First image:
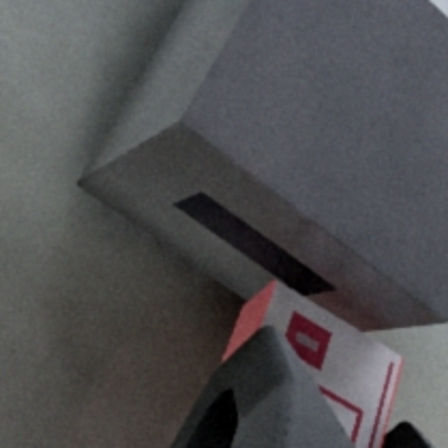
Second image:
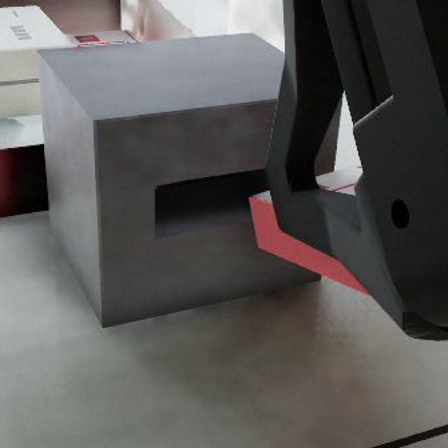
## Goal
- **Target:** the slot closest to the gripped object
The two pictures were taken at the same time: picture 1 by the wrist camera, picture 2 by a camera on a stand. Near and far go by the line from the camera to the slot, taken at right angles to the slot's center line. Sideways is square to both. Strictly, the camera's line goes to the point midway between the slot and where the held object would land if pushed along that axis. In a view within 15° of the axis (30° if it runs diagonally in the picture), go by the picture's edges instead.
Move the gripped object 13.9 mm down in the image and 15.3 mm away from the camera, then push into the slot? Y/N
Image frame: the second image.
No. That move goes the wrong way. Swing the gripped object's back end 11.7° down in the image and 13.9° away from the camera, pivoting on its leading end. Roll it 6.7° clockwise, as seen from its back end. Move the gripped object 13.9 mm down in the image and 15.3 mm towards the camera. Then push it straight in.
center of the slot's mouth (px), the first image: [256, 247]
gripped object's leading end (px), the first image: [324, 331]
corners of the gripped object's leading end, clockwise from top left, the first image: [243, 304], [274, 278], [404, 357], [369, 379]
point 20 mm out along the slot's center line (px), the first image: [206, 341]
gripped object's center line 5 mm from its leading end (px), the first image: [317, 352]
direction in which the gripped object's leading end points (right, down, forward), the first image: [0.23, -0.80, 0.55]
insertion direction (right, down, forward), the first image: [0.41, -0.86, 0.30]
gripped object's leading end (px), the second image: [310, 204]
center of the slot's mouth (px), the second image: [220, 201]
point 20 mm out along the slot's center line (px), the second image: [259, 243]
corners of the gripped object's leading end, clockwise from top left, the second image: [247, 196], [361, 163], [368, 211], [257, 247]
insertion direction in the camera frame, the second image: [-0.43, -0.49, 0.76]
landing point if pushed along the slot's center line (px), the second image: [299, 194]
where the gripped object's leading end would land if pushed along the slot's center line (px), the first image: [335, 308]
